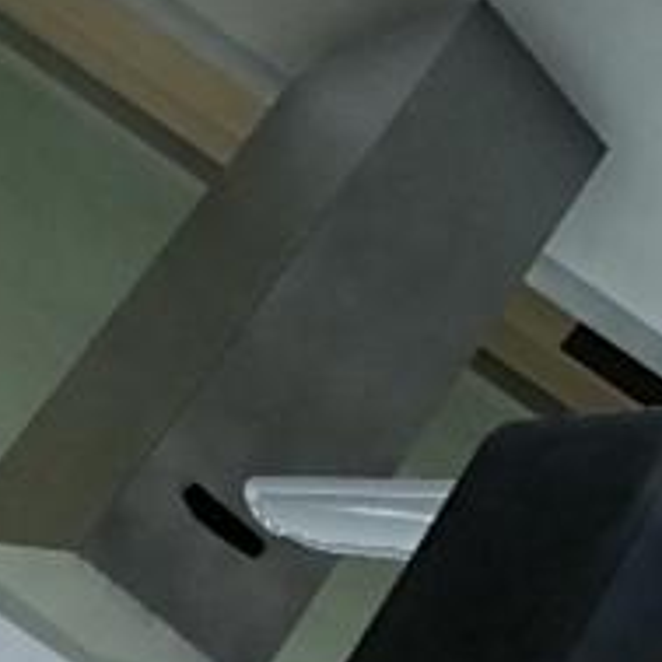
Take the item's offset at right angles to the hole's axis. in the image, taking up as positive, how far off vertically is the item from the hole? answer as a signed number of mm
+0.9 mm
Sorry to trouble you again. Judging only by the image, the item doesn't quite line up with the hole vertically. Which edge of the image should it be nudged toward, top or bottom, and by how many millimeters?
Bottom, 0.9 mm
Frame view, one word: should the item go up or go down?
down
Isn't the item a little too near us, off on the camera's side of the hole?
Yes
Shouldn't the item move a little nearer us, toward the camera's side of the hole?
No
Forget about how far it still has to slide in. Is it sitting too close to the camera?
Yes
